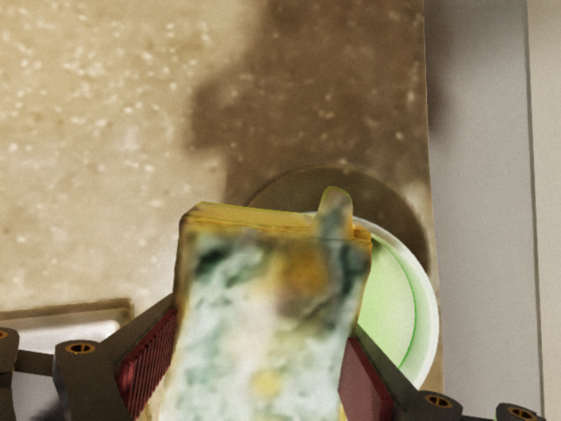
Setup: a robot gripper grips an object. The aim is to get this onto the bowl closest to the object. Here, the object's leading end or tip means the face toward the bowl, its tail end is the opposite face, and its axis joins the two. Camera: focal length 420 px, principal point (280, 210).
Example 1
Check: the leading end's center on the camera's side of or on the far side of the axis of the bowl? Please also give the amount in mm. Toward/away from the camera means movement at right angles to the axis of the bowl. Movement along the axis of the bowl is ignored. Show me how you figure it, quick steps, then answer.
Leading end at (265, 311), bowl at (319, 332)
Gap along the axis ≈ 6.0 mm
Pushed straight on, it lands at (265, 306)
Its miss has a component of 30.9 px towards the camera
Scale that way ≈ 1.96 px/mm
Offset = 30.9 / 1.96 = 15.8 mm
Answer: camera's side, 15.8 mm
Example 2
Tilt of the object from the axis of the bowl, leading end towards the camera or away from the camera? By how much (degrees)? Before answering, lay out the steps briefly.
If it were straight, the object would be seen about 21° from end-on
It's seen about 21° from end-on
Its tail end leans 21 - 21 = 0°
Answer: 0 deg
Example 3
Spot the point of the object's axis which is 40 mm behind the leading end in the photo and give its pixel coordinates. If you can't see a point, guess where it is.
(261, 350)
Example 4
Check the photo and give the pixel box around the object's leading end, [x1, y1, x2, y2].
[175, 197, 360, 417]
